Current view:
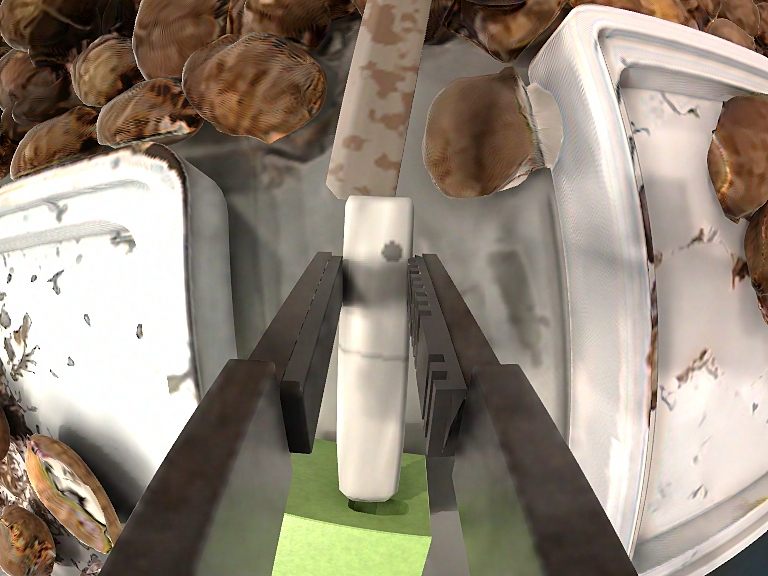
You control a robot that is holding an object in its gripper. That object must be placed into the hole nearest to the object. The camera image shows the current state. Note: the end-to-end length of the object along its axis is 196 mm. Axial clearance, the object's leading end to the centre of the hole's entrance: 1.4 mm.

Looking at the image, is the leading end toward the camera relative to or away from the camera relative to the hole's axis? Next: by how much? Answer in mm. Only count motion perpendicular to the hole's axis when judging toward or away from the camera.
1.9 mm away

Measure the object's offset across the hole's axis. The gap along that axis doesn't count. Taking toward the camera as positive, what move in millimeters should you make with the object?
1.9 mm
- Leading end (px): [368, 497]
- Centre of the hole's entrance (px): [378, 506]
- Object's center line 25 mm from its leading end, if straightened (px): [377, 435]
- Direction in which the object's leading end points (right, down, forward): [-0.05, 0.96, 0.27]
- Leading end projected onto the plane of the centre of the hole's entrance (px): [367, 501]
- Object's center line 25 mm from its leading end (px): [370, 443]

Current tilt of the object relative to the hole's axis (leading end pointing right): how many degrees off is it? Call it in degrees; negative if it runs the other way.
3.7

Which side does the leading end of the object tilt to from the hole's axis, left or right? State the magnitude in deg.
3.7 degrees right

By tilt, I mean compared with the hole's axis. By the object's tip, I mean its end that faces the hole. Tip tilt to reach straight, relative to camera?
12.7° toward the camera.

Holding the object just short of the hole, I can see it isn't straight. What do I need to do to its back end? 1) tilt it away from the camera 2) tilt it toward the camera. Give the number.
1
